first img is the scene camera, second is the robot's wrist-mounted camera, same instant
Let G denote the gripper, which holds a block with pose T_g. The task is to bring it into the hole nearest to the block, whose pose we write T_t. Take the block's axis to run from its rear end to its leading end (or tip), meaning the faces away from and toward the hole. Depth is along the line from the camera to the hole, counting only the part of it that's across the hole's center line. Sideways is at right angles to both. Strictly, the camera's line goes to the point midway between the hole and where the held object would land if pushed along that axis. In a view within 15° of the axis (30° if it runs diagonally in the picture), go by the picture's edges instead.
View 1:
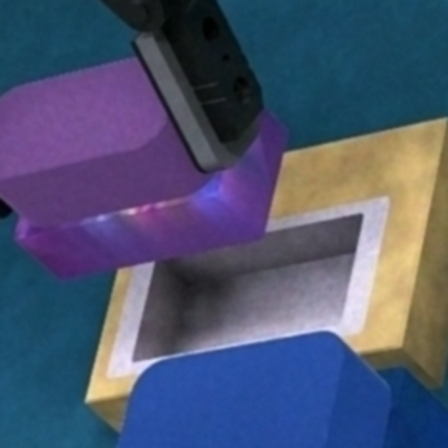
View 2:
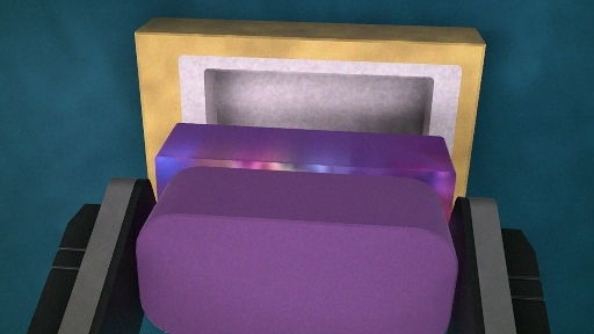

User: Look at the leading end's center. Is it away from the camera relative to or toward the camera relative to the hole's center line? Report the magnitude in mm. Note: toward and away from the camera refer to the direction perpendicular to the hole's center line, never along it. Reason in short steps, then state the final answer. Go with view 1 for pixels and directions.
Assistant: View 1: leading end at (172, 206), hole at (246, 288)
View 2: leading end at (306, 190), hole at (316, 128)
Let g be the gap along the axis, d the offset away from view 1's camera, and s the offset downward in view 1
s ≈ -2.1 mm
In view 1 it looks 26.4 mm out along the axis: 0.76 g + 0.65 d = 26.4
In view 2 it looks 0.4 mm across the axis (right is positive): 0.83 d + 0.56 s = 0.4
Solving: g = 33.1 mm, d = 1.9 mm
So: away, 1.9 mm
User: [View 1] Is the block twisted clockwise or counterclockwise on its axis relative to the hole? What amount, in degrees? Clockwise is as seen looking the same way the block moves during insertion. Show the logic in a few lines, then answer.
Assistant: Across its leading end, its midline runs from (158, 260) to (185, 152)
Matched to the hole, that would run from (159, 260) to (185, 152)
So it's rolled about 1° clockwise
So: clockwise, 1°
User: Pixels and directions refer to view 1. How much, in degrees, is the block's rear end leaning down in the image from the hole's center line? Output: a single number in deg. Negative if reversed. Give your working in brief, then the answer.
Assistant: Leading end at (172, 206)
30 mm back along its center line: (98, 137)
If it were straight, that would be at (100, 136)
The difference has a component of 2.1 px down in the image
At about 4.28 px/mm, that's 2.1 / 4.28 = 0.5 mm
Its rear end leans asin(0.5 / 30) = 1° that way, so its leading end points up in the image
So: +1
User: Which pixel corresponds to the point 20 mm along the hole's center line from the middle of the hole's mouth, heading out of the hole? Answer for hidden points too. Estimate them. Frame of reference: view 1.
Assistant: (200, 245)
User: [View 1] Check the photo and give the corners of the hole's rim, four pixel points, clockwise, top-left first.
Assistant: (156, 254), (364, 212), (341, 324), (130, 363)
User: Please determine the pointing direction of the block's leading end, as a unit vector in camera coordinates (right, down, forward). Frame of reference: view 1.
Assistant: [0.57, 0.49, 0.66]
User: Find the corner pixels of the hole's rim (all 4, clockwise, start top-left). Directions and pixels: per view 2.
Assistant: (203, 68), (434, 77), (423, 185), (208, 174)
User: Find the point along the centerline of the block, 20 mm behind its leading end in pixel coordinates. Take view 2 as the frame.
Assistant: (300, 233)
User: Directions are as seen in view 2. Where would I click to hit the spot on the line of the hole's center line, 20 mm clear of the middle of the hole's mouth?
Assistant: (310, 157)
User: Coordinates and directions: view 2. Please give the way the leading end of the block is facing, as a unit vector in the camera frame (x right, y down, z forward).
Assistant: [0.07, -0.42, 0.91]
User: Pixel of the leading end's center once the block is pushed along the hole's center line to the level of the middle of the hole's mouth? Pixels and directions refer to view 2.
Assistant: (315, 137)
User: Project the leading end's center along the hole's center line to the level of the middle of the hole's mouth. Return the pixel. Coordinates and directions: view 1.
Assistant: (248, 279)
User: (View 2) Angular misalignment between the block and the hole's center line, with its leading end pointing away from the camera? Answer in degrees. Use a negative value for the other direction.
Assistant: 0
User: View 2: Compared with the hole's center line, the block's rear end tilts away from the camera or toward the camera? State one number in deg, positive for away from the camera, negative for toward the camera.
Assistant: 0
